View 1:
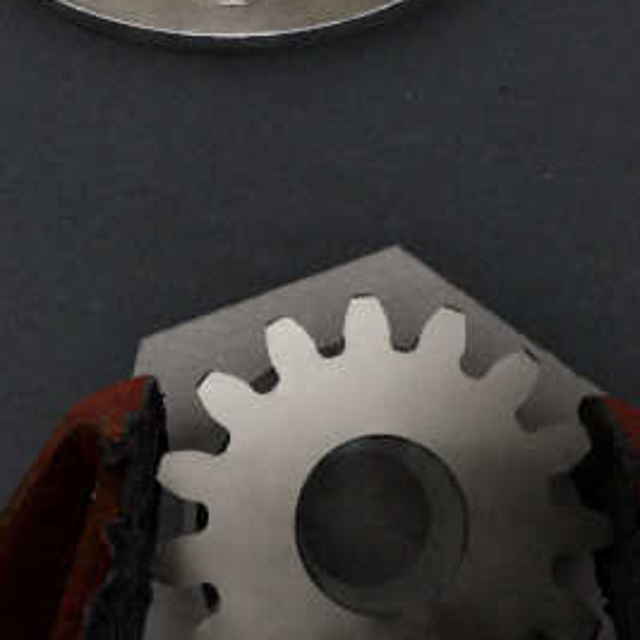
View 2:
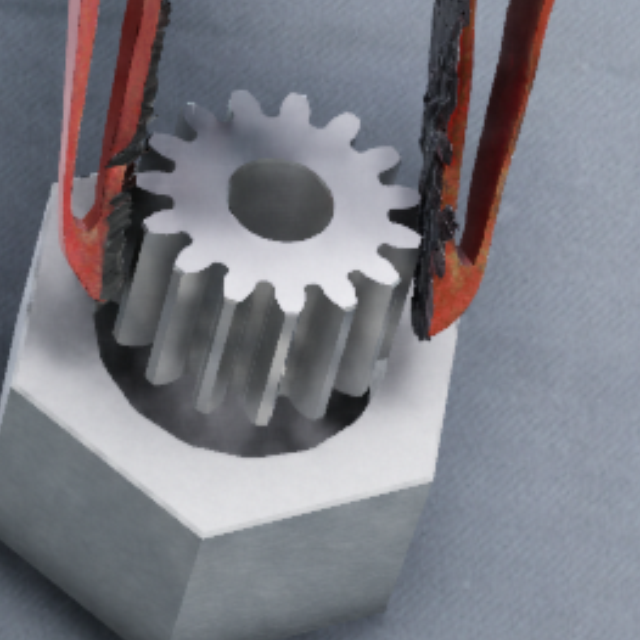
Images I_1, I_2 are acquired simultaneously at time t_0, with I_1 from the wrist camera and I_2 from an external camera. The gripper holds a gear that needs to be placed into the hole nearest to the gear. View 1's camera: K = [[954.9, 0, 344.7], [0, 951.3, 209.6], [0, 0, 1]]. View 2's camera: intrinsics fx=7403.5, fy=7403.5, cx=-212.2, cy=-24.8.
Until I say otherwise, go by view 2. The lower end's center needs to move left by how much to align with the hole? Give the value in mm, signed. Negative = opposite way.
+0.3
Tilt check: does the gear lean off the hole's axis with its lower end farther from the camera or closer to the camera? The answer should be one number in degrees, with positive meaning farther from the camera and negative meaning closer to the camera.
-7.9
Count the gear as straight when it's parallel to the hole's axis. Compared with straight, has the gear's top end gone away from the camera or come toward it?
Away
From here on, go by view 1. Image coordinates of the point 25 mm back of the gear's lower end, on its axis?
[381, 523]
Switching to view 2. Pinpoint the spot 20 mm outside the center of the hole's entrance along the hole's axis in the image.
[264, 255]
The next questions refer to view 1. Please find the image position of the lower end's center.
[365, 516]
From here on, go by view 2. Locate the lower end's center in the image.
[248, 312]
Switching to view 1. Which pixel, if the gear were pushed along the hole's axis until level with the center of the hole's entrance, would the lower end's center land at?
[362, 521]
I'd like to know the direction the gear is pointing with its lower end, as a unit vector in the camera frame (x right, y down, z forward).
[-0.04, 0.29, 0.96]
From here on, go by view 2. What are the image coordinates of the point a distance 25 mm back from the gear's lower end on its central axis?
[279, 201]
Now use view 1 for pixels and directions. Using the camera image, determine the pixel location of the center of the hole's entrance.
[365, 517]
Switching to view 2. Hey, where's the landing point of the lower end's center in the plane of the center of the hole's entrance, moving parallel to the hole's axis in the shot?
[244, 326]
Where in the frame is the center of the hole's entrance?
[241, 328]
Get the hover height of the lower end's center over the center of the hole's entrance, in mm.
4.0 mm
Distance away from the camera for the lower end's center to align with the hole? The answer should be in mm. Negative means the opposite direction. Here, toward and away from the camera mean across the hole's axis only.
-0.5
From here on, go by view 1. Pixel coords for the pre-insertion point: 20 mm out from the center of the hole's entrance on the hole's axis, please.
[380, 493]
